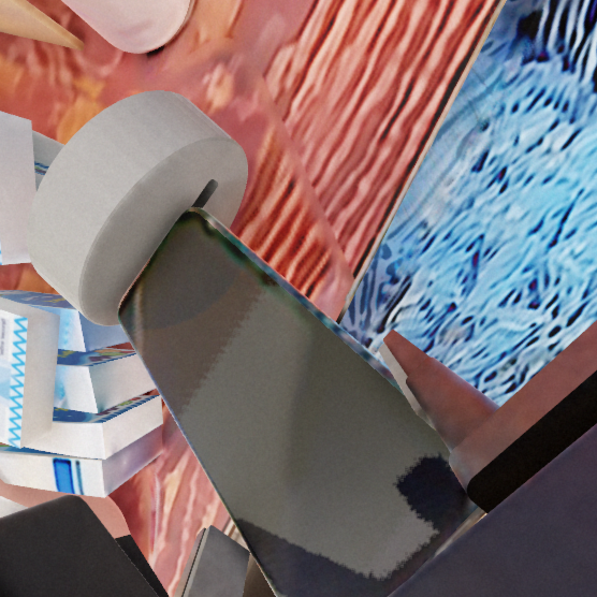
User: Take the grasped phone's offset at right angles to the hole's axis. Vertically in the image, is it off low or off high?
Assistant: Low

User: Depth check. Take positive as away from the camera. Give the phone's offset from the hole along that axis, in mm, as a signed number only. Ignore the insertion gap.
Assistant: -4.7

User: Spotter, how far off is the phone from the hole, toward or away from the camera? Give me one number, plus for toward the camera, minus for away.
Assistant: +4.7 mm

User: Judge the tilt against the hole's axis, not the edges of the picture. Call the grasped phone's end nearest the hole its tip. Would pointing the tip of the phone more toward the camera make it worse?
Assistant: No
